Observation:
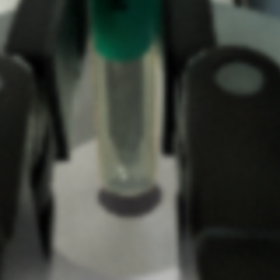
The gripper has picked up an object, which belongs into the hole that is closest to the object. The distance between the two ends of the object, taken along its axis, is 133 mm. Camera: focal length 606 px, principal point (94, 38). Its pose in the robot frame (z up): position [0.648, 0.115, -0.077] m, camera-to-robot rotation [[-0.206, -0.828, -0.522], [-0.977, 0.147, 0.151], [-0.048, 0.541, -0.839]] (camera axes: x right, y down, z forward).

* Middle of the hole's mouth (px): (130, 195)
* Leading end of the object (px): (128, 188)
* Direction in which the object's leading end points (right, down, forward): [0.06, 0.79, 0.62]
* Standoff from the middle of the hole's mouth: 4.6 mm
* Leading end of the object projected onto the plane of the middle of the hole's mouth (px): (129, 201)
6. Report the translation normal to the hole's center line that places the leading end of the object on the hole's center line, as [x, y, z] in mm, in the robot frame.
[0.0, -0.1, -2.0]
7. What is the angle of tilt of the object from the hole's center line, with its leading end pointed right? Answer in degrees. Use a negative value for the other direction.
-2
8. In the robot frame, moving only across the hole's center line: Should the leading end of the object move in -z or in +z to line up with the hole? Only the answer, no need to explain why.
-z
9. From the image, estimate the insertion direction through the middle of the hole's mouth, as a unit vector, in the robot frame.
[-0.99, 0.12, 0.00]
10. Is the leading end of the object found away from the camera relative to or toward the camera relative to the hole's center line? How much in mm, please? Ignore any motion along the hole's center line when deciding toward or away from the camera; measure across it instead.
2.0 mm toward
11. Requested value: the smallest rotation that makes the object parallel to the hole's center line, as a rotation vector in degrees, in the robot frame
[1, 5, 2]
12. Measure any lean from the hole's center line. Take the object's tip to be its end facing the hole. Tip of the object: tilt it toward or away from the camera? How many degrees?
Toward, 6°
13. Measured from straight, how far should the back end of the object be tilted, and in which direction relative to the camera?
6°, away from the camera
